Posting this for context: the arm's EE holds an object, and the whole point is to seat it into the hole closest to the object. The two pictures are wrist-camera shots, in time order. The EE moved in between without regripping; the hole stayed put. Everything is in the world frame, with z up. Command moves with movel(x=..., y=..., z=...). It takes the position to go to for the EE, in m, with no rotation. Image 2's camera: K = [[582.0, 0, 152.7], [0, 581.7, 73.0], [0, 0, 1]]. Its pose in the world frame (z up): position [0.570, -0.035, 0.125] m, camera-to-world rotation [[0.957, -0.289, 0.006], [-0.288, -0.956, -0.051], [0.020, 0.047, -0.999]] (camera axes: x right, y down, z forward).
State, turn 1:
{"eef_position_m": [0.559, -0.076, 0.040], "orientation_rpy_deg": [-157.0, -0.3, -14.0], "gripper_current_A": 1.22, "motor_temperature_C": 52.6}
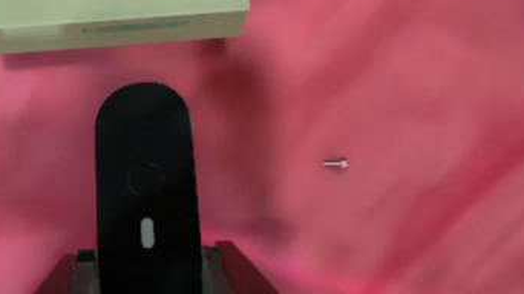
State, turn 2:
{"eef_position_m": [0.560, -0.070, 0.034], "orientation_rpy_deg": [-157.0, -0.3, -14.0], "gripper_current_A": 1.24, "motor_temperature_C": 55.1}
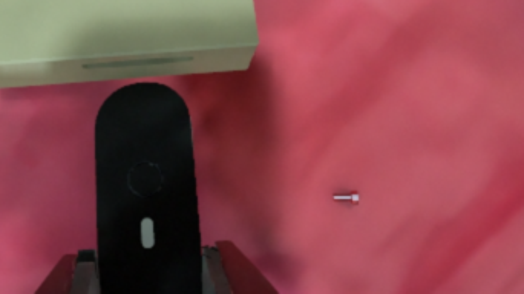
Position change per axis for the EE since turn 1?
[0.001, 0.006, -0.006]
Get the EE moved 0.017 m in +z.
movel(x=0.560, y=-0.070, z=0.051)
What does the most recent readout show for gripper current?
1.24 A
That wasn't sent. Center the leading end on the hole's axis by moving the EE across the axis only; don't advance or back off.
movel(x=0.561, y=-0.067, z=0.042)
